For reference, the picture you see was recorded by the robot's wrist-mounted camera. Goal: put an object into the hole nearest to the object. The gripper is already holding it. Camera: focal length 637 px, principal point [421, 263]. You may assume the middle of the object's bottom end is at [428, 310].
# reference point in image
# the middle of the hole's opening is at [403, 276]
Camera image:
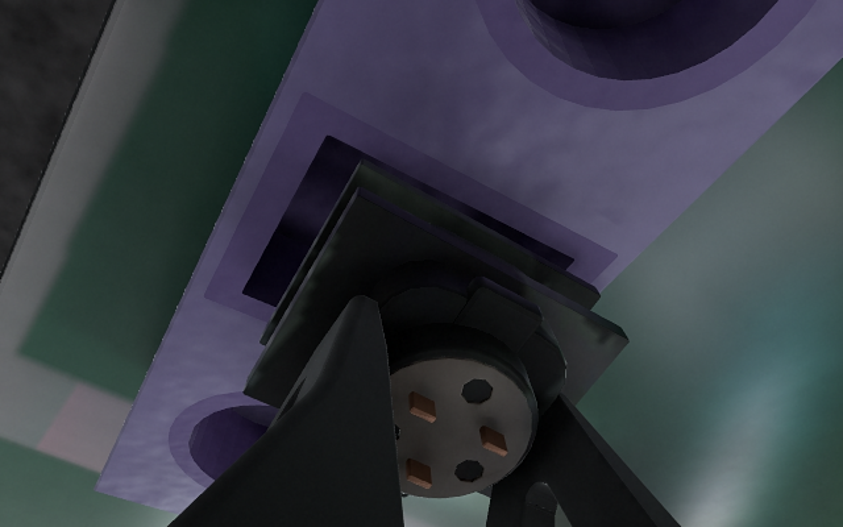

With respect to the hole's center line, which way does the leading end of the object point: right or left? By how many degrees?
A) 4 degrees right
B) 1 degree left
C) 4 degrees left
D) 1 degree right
C
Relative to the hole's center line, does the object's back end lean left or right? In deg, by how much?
Right, 4 degrees
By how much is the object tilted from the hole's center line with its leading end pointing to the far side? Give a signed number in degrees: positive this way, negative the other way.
14
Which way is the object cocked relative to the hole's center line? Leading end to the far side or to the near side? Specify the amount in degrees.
Far side, 14 degrees
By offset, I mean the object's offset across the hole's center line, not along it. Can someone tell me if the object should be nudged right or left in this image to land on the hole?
It should be nudged left.
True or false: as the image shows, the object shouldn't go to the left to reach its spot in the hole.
False
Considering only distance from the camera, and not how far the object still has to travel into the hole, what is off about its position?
It is too far from the camera
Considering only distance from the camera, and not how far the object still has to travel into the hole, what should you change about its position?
Move it closer to the camera
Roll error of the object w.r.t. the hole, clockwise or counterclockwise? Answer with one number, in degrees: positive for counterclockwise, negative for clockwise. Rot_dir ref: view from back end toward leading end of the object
-1
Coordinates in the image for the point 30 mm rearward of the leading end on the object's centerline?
[440, 407]
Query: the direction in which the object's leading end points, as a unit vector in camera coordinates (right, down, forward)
[-0.05, -0.43, 0.90]
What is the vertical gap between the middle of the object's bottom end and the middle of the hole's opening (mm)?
8 mm
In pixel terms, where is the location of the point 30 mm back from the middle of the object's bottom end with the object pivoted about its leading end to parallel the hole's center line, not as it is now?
[426, 440]
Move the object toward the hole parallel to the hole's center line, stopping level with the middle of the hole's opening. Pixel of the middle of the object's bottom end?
[429, 283]
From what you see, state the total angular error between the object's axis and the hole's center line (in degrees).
14 degrees
